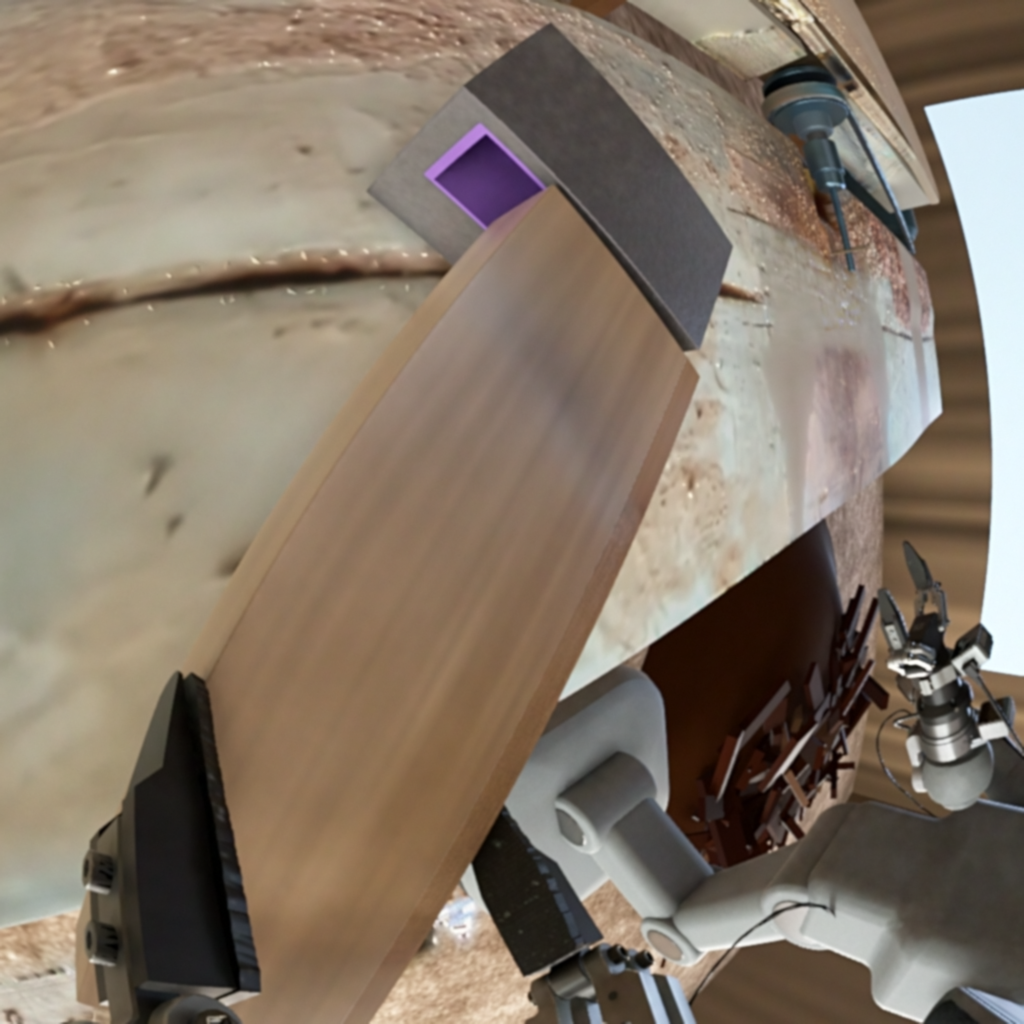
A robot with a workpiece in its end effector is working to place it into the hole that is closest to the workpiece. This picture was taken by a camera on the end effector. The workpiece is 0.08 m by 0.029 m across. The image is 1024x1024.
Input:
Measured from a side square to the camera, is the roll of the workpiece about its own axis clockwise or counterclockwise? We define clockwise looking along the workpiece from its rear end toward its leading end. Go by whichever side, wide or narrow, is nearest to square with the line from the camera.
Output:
clockwise
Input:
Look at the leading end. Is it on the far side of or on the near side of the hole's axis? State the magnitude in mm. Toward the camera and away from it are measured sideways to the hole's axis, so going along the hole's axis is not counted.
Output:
far side, 4 mm
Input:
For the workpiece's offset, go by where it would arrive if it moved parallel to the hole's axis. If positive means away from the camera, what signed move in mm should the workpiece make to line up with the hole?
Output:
-4 mm
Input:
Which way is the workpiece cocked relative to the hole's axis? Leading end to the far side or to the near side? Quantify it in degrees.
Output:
far side, 3°
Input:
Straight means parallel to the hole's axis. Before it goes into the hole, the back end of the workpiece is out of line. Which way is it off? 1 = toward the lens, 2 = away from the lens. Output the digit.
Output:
1
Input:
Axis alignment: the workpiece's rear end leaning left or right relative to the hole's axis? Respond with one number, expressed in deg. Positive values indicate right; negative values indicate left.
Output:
-3
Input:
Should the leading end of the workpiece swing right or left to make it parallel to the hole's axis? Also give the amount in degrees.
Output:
left, 3°
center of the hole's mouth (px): (549, 245)
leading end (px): (602, 298)
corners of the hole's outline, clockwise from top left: (433, 179), (486, 133), (658, 320), (594, 336)
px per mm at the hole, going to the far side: 2.1
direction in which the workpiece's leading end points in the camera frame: [0.45, -0.83, 0.31]
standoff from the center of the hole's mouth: 5 mm
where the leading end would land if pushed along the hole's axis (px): (607, 287)
